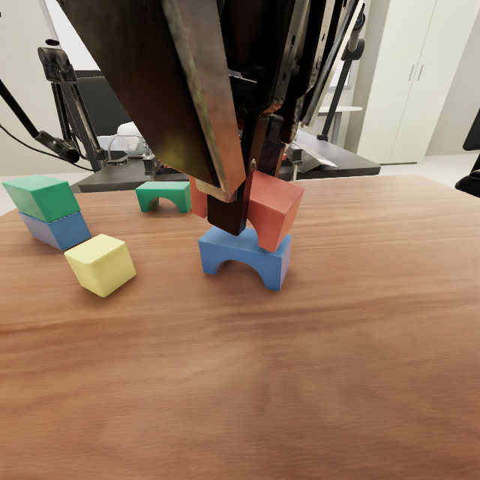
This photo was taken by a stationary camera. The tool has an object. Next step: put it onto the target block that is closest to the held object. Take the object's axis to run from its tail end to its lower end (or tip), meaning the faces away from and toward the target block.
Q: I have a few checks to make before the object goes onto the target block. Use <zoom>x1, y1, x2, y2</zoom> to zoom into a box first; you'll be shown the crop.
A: <zoom>130, 120, 330, 320</zoom>
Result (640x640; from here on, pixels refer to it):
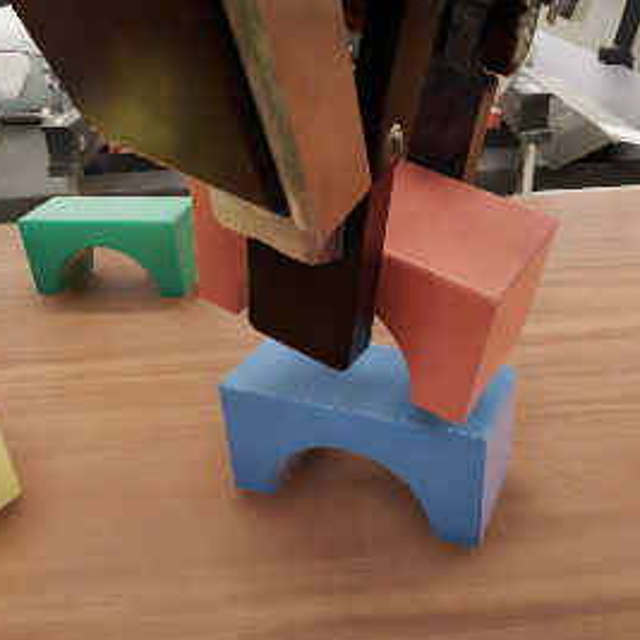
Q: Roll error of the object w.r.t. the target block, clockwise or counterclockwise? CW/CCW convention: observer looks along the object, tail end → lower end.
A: Clockwise
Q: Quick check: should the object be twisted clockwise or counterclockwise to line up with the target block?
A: counterclockwise
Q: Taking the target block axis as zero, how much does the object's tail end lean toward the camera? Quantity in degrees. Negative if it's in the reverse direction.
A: 14
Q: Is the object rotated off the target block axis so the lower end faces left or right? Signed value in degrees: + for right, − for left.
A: -8
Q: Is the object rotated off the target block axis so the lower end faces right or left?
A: Left
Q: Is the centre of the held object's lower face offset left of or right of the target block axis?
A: Left
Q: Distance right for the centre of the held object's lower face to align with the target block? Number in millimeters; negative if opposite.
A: 1.4
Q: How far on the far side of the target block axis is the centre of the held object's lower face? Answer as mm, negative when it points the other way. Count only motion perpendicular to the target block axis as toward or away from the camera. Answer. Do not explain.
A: -2.8
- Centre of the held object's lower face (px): (358, 319)
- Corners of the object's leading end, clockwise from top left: (196, 298), (279, 234), (519, 340), (459, 429)
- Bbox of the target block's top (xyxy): [213, 325, 520, 440]
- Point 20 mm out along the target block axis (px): (363, 291)
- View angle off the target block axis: 59 degrees
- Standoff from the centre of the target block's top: 15.1 mm
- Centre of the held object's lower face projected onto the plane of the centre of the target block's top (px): (361, 382)
